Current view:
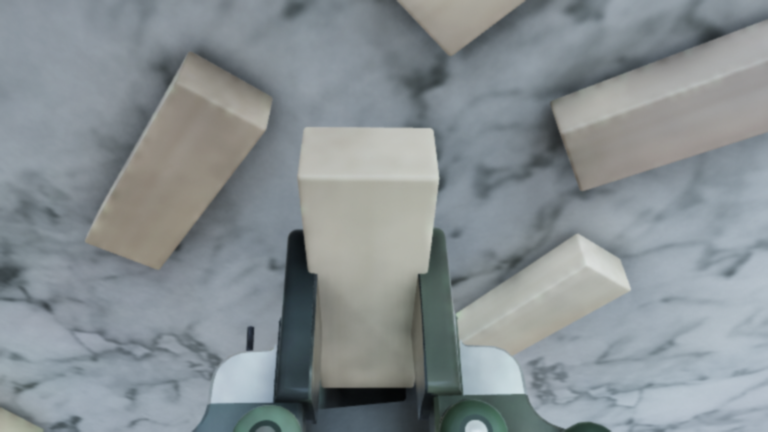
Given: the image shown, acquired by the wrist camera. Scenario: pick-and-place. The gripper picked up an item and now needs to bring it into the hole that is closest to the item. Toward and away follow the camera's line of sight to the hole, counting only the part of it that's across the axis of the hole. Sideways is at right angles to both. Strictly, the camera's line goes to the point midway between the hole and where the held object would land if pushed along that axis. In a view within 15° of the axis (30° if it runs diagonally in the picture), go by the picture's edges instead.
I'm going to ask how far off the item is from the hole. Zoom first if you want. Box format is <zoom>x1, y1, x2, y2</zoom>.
<zoom>120, 22, 530, 432</zoom>
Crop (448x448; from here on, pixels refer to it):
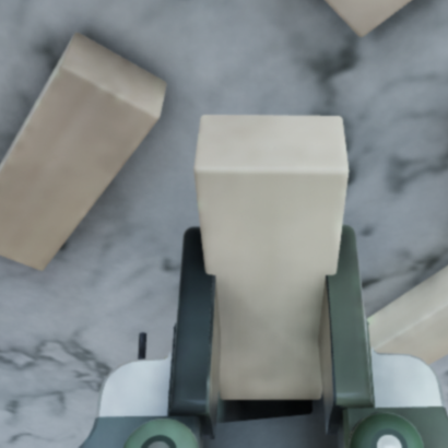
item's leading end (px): (270, 374)
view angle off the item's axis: 29.8°
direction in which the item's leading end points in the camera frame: [-0.02, 0.70, 0.72]
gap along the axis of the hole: 7 mm
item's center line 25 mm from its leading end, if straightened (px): (243, 320)
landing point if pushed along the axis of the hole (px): (277, 386)
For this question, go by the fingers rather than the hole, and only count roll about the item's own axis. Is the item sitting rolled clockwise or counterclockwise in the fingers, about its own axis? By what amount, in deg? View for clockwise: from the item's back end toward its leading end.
1.1° clockwise
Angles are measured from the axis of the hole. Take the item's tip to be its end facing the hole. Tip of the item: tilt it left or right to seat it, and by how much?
Right by 13.2°
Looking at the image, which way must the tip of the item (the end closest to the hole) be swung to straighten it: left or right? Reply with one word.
right
